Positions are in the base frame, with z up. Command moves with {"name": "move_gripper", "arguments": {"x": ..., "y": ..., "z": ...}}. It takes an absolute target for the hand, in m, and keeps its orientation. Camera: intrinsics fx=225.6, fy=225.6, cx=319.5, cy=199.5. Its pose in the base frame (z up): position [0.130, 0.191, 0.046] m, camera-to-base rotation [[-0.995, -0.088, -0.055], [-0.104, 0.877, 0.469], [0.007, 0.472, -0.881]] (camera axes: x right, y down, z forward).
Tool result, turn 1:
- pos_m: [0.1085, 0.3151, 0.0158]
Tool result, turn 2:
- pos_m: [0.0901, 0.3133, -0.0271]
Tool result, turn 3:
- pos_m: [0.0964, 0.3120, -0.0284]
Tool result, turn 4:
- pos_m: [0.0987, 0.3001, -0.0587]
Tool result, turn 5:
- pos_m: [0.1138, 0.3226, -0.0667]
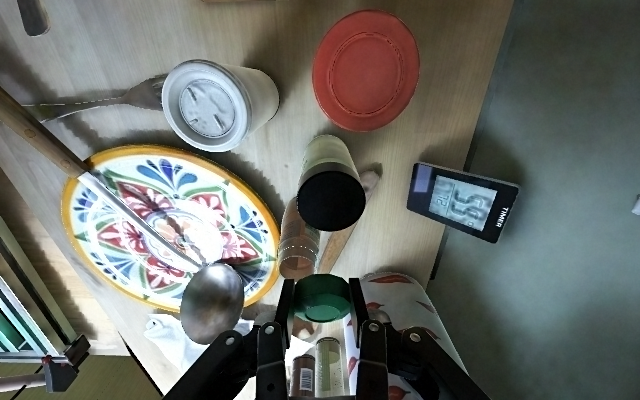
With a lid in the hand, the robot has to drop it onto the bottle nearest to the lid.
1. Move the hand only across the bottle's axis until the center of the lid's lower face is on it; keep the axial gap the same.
{"name": "move_gripper", "arguments": {"x": 0.1333, "y": 0.3343, "z": -0.0667}}
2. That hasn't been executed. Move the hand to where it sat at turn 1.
{"name": "move_gripper", "arguments": {"x": 0.1085, "y": 0.3151, "z": 0.0158}}
